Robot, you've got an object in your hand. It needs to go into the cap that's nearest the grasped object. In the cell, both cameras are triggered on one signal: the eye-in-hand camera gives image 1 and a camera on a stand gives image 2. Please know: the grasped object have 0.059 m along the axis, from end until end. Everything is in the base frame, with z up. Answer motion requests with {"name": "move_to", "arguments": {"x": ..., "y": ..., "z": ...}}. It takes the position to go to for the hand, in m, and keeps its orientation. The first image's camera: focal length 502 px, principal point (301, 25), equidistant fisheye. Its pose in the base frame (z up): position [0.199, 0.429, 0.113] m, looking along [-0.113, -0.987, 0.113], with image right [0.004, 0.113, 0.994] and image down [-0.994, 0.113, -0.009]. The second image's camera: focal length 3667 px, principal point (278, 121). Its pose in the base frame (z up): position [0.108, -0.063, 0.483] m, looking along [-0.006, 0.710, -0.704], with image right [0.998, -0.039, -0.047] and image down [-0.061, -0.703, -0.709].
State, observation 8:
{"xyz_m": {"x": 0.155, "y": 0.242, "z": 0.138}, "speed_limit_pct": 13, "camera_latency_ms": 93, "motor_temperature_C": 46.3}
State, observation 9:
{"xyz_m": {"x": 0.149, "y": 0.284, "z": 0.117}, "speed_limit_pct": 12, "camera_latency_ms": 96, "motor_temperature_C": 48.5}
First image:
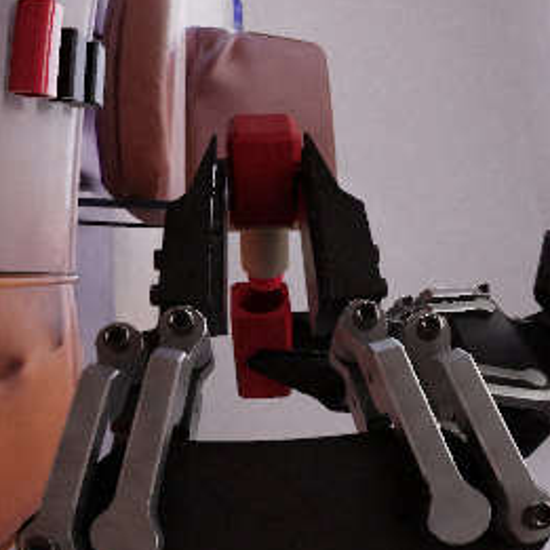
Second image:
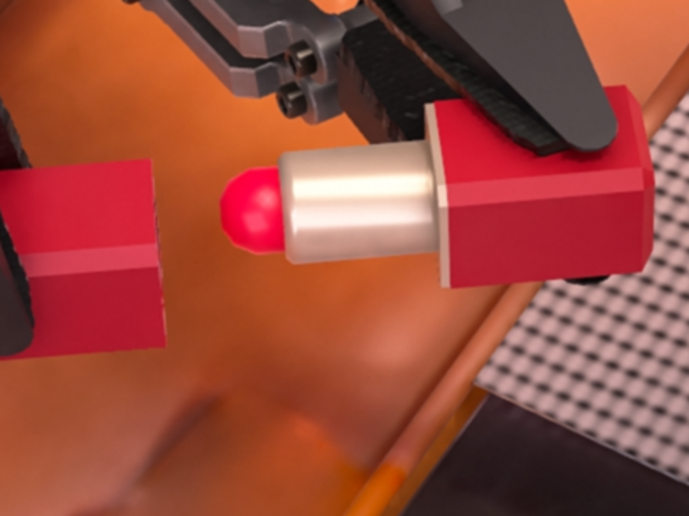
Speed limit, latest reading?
12%
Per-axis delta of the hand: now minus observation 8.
{"x": -0.006, "y": 0.042, "z": -0.021}
